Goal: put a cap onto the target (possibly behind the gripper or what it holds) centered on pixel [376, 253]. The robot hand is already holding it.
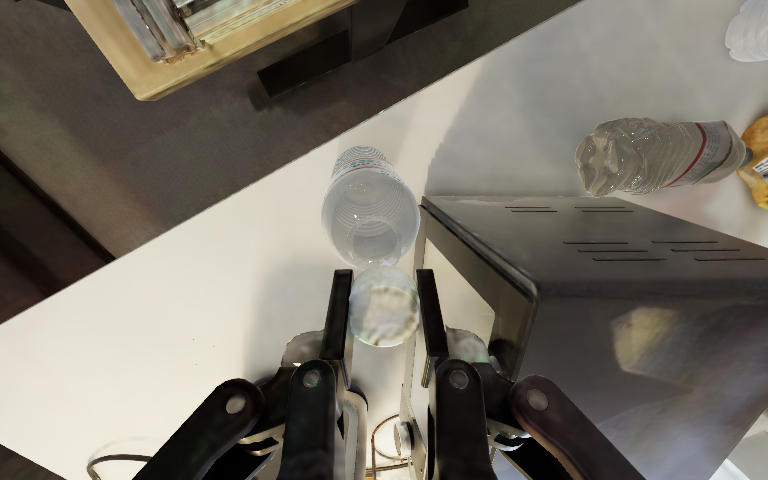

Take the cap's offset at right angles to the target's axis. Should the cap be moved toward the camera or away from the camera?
toward the camera

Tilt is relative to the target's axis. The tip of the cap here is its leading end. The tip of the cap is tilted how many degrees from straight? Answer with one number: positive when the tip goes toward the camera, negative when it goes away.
-7°

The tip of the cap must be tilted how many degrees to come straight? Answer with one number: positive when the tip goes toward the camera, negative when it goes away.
+7°

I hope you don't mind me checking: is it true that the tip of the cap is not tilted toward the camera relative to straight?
Yes

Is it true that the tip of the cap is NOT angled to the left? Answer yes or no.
yes
